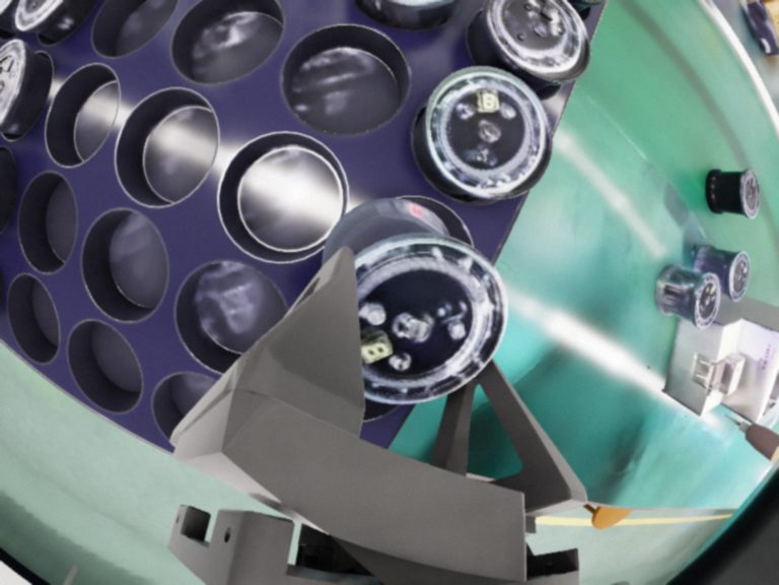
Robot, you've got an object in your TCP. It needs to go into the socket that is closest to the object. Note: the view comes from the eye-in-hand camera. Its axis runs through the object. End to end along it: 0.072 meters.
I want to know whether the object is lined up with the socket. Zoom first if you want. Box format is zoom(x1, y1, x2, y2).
zoom(200, 110, 540, 450)
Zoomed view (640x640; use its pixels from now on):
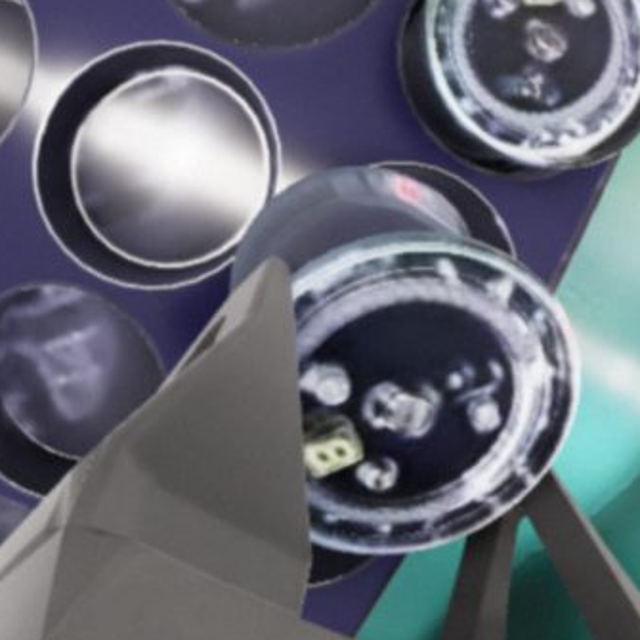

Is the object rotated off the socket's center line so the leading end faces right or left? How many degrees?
1 degree left

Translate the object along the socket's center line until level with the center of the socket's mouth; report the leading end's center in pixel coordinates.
(348, 280)

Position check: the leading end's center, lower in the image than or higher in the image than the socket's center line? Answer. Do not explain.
Higher

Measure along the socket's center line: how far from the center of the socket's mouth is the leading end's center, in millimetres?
Can't tell exactly when looking along the axis: about 2 to 23 mm. A side view would settle it.

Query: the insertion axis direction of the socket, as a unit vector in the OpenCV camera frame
[-0.14, -0.23, 0.96]

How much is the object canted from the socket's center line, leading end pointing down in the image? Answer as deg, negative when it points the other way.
-12

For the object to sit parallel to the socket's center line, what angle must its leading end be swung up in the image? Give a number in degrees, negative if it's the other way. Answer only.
-12

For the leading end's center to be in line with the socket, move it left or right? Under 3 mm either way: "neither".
Right

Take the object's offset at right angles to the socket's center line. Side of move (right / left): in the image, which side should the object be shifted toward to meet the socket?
Right

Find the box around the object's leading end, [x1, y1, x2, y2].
[231, 165, 469, 391]

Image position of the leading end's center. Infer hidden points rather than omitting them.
(353, 285)

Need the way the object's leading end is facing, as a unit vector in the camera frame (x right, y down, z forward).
[-0.16, -0.44, 0.89]
